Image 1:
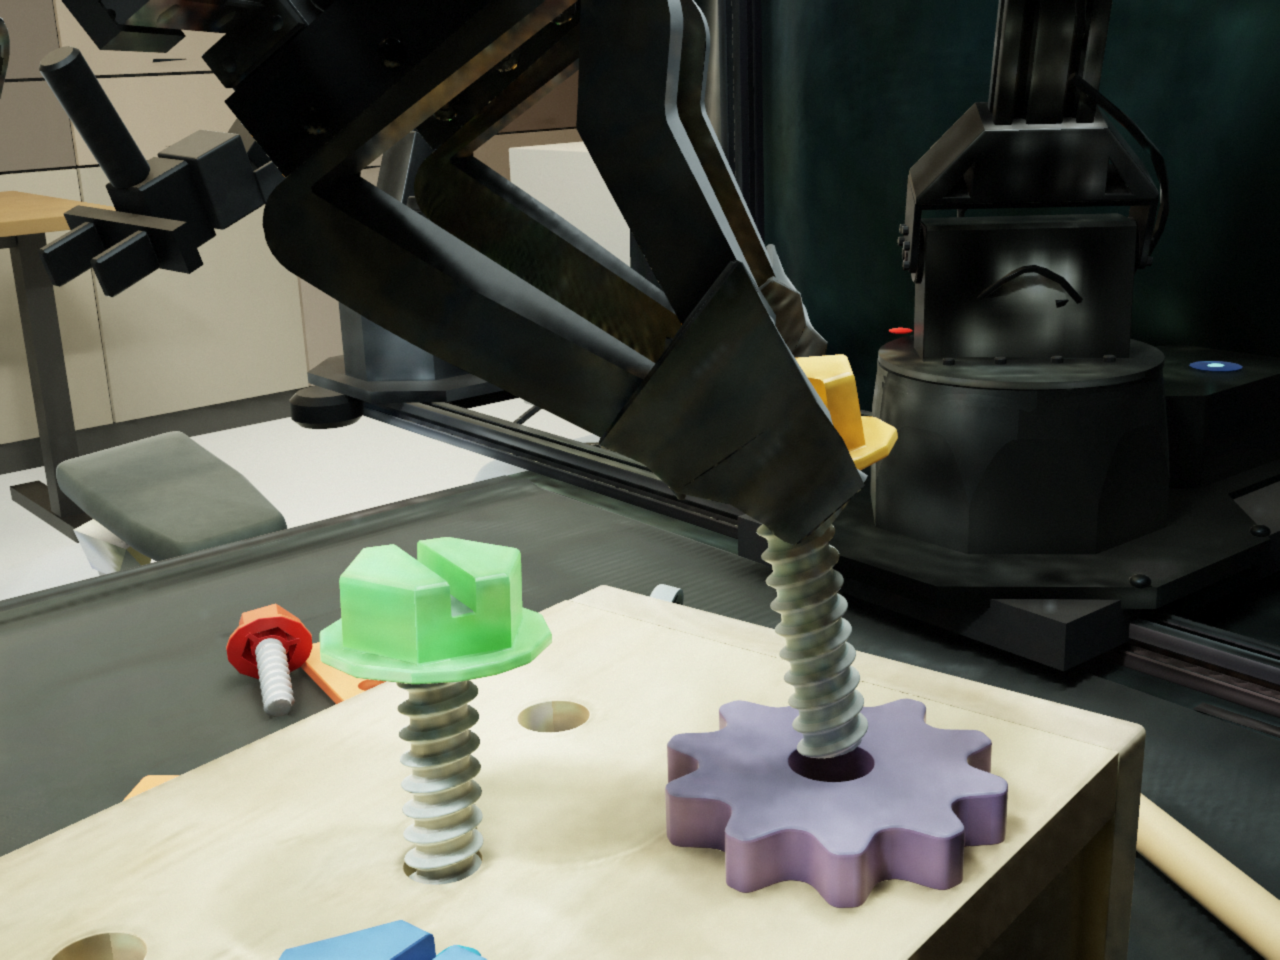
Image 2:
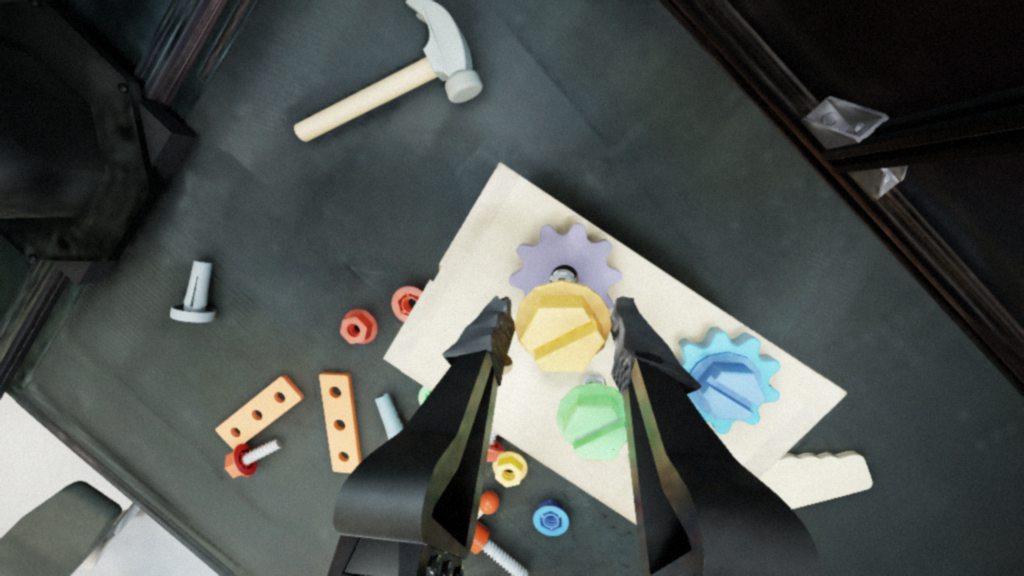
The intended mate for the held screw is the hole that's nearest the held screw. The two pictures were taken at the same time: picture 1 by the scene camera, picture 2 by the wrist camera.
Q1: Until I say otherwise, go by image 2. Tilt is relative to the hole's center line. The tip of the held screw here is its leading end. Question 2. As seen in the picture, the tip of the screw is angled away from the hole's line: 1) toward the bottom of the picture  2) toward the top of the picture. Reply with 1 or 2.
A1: 2

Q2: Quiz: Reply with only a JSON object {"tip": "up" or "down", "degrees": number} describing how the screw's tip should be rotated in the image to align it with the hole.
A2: {"tip": "down", "degrees": 9}

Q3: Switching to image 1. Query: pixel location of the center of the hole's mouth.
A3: (831, 760)

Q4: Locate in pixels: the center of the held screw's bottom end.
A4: (831, 746)

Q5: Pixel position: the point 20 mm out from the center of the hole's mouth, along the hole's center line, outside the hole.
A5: (831, 642)

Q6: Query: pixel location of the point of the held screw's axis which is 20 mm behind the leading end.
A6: (810, 628)

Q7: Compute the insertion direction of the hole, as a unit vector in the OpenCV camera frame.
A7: [0.04, 0.96, 0.29]

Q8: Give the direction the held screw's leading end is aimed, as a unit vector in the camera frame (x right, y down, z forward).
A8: [0.19, 0.95, 0.25]

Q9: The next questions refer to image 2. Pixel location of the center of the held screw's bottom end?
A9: (563, 279)

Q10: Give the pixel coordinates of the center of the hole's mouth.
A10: (564, 278)

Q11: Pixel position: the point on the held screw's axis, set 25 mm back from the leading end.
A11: (563, 300)

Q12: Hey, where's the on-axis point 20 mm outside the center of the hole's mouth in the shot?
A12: (565, 287)

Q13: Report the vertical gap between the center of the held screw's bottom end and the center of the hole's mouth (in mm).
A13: 2.3

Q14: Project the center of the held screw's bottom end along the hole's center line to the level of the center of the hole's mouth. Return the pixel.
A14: (563, 278)

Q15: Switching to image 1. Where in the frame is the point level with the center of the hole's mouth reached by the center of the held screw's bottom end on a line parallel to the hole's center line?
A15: (831, 759)
